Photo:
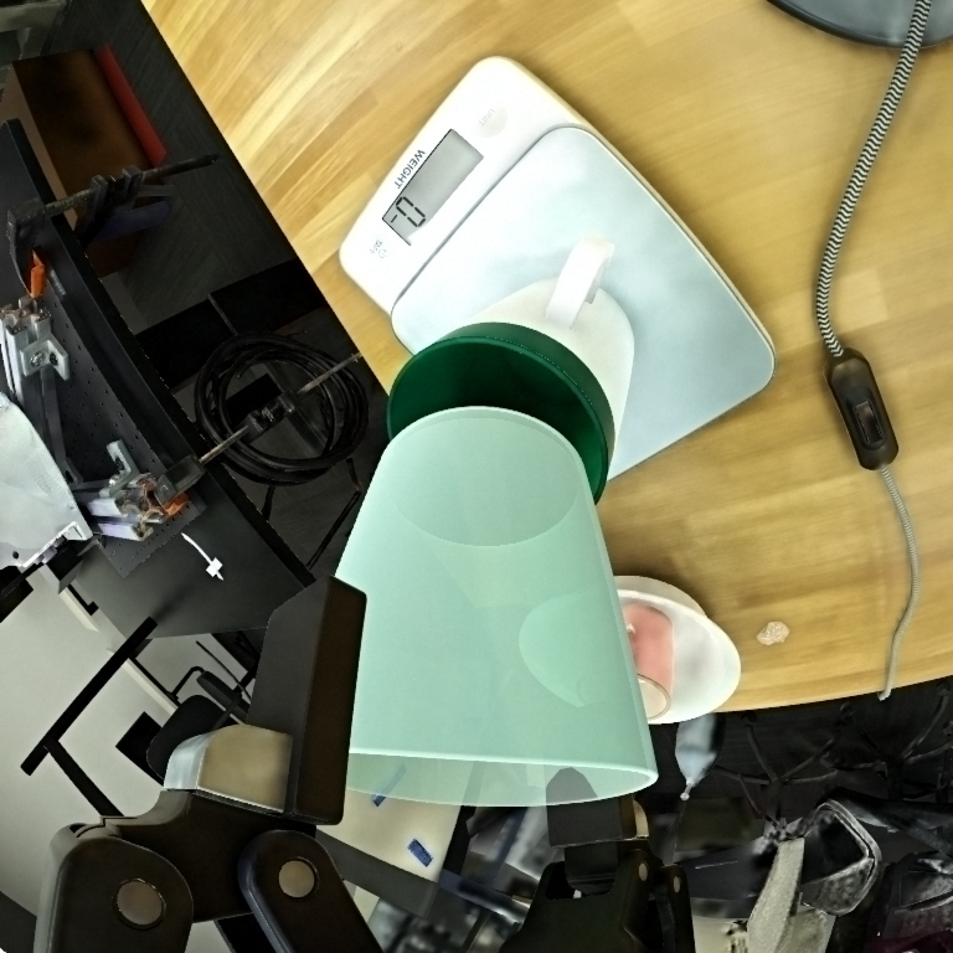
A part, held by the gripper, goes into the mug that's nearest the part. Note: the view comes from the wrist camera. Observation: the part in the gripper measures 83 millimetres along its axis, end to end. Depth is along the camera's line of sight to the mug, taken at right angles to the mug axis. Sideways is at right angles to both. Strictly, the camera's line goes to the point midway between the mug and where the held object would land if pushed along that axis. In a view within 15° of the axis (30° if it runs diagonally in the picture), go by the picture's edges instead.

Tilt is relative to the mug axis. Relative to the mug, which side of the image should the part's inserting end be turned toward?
Right
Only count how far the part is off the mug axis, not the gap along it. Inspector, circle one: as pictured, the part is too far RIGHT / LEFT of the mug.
Right
